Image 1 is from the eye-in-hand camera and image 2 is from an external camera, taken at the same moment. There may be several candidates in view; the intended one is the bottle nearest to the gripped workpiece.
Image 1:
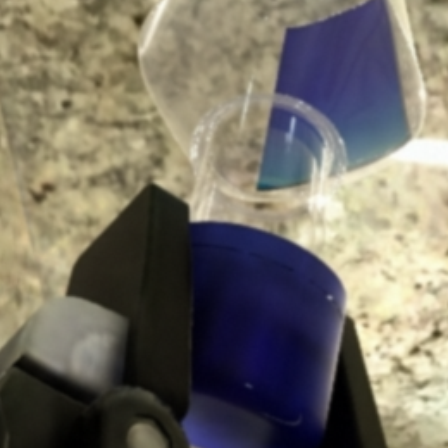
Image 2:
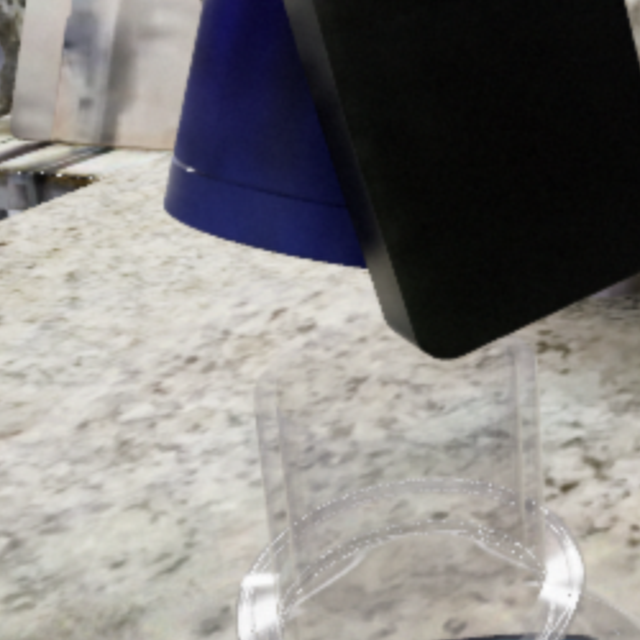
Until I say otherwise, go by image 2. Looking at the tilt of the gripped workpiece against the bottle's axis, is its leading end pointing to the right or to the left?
left
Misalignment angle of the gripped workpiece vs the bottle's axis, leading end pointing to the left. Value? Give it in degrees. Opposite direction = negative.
+15
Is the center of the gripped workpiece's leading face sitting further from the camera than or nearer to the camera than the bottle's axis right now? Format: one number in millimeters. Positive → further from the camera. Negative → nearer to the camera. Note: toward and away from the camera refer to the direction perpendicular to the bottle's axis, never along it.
-3
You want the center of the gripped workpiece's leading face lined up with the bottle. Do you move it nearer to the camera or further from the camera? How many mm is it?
further, 3 mm
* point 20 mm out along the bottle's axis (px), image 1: (238, 320)
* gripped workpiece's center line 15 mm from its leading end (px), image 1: (221, 373)
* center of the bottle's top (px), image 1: (254, 230)
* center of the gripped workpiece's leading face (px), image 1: (247, 277)
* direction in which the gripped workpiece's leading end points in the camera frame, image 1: [0.27, -0.69, 0.68]
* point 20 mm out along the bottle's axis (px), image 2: (381, 160)
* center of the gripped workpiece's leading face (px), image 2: (357, 233)
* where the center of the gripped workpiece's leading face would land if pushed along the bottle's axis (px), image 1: (258, 214)
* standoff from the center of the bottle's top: 15 mm
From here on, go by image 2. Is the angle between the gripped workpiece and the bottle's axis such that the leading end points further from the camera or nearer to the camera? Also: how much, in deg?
nearer, 10 degrees
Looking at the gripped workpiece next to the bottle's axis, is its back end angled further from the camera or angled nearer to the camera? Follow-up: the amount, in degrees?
further, 10 degrees
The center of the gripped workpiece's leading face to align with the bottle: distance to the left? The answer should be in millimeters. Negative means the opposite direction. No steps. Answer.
-2
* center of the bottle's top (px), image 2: (398, 374)
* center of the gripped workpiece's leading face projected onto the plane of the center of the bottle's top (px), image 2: (370, 393)
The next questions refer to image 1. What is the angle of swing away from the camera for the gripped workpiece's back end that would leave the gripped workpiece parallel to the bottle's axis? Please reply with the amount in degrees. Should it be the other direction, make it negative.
-17
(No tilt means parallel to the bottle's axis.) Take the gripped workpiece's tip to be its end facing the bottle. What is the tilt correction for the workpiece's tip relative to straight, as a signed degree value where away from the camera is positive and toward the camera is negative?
+17°
